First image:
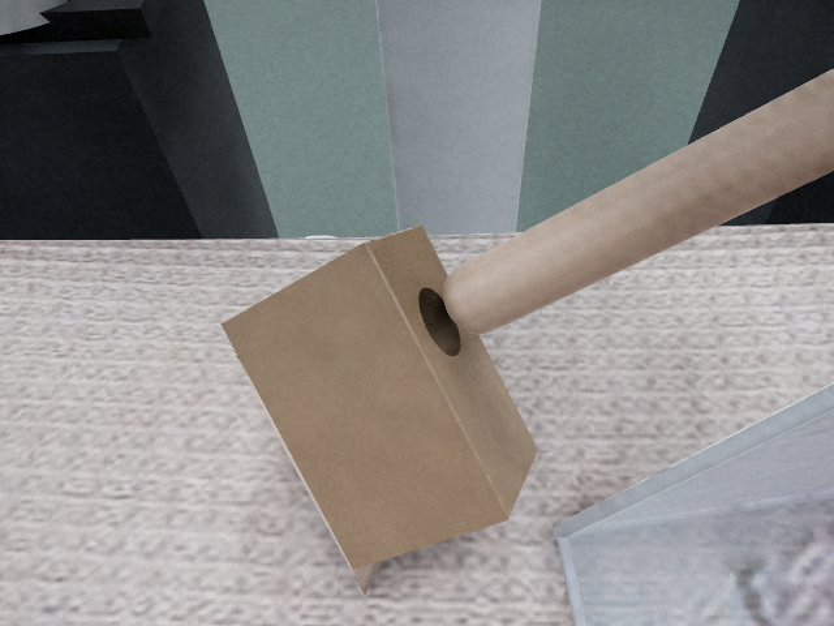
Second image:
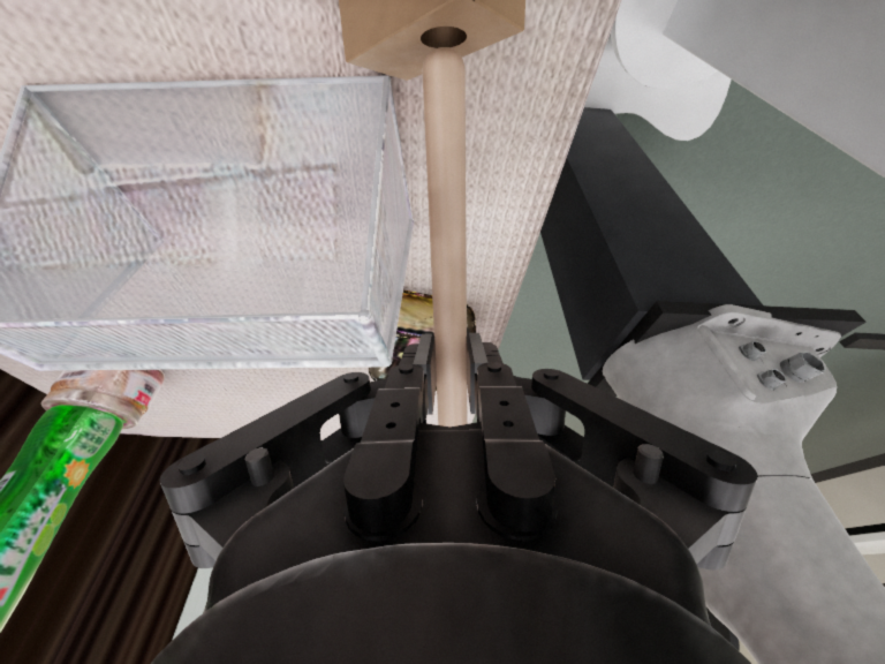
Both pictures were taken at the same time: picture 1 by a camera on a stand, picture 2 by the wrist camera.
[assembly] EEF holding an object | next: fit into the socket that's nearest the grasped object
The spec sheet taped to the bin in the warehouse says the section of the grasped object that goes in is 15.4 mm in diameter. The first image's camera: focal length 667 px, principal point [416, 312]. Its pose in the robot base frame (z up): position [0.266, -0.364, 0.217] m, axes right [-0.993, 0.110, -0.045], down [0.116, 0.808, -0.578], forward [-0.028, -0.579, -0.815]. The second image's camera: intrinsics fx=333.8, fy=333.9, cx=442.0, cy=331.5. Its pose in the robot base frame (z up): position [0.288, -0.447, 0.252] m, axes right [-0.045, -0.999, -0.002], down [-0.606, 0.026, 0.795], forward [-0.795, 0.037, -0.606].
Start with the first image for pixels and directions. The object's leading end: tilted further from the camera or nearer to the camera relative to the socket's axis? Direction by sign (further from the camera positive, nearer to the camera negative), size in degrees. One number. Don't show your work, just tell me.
1
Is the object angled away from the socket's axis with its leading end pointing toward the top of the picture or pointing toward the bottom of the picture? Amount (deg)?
1 deg down
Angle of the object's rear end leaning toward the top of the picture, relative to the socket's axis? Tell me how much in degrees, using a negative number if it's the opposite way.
1
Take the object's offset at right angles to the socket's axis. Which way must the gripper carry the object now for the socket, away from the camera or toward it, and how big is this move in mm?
Away from the camera, 2 mm.
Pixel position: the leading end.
[453, 309]
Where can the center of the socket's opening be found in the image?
[440, 321]
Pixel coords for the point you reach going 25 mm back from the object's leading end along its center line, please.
[559, 256]
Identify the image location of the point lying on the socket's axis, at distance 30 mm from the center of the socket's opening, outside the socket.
[564, 261]
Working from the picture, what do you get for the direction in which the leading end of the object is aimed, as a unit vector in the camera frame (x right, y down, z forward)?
[-0.81, 0.41, 0.43]
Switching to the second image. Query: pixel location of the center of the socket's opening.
[443, 38]
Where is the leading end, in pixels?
[443, 52]
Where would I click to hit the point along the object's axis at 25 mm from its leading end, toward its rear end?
[445, 132]
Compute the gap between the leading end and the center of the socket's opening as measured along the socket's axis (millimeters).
5
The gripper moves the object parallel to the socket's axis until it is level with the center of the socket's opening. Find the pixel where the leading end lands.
[442, 35]
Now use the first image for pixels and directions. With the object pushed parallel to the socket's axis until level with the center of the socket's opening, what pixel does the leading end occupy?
[435, 318]
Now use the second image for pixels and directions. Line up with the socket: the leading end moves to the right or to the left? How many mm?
0 mm
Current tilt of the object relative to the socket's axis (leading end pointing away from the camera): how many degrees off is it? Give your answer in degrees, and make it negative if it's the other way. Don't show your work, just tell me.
1
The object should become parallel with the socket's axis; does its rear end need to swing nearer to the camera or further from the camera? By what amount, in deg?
1 deg further
